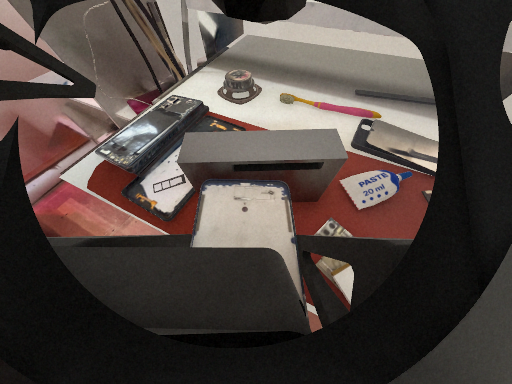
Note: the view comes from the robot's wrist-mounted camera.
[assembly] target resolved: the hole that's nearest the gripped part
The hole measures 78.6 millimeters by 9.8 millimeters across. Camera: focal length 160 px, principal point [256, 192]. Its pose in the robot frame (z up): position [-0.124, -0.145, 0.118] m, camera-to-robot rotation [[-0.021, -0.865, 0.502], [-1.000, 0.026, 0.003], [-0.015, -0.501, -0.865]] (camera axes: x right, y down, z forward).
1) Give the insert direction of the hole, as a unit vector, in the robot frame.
[1.00, 0.00, 0.00]

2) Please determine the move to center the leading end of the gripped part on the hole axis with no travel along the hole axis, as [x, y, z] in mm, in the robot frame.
[0.0, -27.8, 12.1]

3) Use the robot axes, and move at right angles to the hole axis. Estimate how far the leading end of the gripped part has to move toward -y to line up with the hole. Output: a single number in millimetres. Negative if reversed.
27.8

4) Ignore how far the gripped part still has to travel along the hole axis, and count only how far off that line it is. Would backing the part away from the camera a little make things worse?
Yes

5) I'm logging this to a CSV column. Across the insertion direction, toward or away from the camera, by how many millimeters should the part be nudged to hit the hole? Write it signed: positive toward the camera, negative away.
11.0

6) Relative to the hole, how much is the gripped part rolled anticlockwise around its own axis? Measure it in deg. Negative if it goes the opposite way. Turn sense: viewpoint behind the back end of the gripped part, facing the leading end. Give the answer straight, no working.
-5

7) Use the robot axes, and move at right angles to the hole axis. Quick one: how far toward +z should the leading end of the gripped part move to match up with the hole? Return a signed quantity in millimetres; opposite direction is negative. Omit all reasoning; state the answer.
12.1
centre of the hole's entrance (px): [277, 167]
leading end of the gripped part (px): [245, 181]
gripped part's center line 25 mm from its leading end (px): [245, 206]
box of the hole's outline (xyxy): [231, 162, 324, 171]
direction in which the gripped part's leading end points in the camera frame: [-0.02, -0.86, 0.51]
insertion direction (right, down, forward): [-0.02, -0.86, 0.50]
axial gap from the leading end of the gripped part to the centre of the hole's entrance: 6.3 mm
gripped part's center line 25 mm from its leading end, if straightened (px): [245, 206]
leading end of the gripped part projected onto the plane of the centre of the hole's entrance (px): [246, 176]
